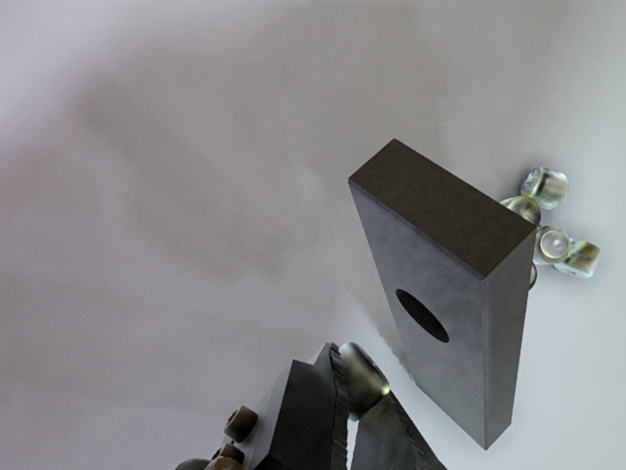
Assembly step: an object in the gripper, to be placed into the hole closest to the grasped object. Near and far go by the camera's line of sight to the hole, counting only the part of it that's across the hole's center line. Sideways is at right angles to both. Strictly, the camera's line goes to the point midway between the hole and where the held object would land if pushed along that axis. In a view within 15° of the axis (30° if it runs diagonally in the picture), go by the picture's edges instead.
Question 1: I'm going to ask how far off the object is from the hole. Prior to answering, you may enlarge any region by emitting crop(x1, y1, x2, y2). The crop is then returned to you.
crop(330, 220, 500, 390)
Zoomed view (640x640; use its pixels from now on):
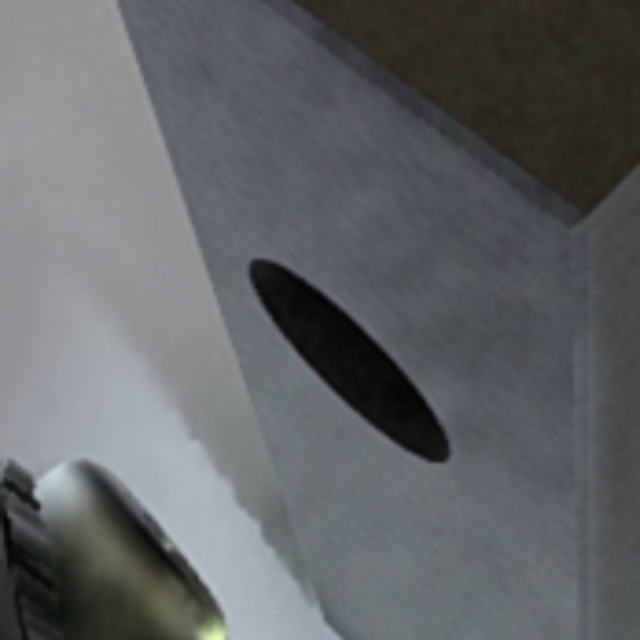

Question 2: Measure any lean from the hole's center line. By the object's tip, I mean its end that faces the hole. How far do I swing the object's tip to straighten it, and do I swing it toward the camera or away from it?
10.9°, away from the camera

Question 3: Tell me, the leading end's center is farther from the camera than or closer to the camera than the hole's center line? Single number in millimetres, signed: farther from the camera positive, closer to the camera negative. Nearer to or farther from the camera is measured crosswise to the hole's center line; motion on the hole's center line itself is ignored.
-3.1

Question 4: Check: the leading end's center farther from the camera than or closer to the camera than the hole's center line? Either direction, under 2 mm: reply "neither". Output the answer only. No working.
Closer

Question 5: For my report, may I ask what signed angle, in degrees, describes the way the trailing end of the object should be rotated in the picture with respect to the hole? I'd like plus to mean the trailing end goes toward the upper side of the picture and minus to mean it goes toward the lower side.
-4.0°

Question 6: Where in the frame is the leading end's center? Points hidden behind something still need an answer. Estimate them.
(163, 537)

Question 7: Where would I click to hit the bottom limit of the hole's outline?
(446, 462)

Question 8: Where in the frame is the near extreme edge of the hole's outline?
(371, 336)

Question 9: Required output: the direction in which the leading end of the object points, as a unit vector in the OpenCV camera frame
[0.76, -0.65, 0.00]

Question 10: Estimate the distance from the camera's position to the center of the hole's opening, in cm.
13.4 cm

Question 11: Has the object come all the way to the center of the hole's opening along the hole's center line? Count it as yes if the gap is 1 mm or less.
No

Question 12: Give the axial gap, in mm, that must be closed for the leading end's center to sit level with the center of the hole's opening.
16.5 mm

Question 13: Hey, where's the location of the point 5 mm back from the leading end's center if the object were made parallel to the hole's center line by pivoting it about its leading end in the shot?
(104, 595)

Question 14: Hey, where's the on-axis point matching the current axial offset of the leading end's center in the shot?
(160, 543)

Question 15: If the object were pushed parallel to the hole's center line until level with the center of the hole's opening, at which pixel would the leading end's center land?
(353, 351)
